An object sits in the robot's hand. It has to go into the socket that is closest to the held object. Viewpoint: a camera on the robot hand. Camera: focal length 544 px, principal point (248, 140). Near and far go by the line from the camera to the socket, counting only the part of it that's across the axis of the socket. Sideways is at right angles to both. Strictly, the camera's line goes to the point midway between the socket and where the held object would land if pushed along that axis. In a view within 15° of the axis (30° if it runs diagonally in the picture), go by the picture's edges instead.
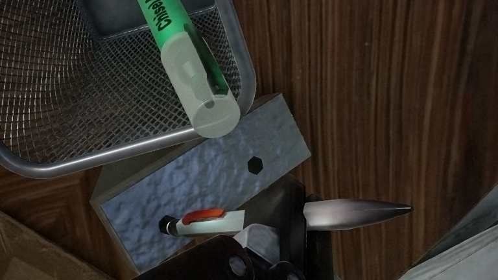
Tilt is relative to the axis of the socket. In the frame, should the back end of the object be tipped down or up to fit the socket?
down
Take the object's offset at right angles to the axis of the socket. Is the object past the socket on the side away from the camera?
No
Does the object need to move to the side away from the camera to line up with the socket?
Yes
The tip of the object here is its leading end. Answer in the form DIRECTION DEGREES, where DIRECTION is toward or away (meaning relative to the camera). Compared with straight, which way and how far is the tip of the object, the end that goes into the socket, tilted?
toward 3
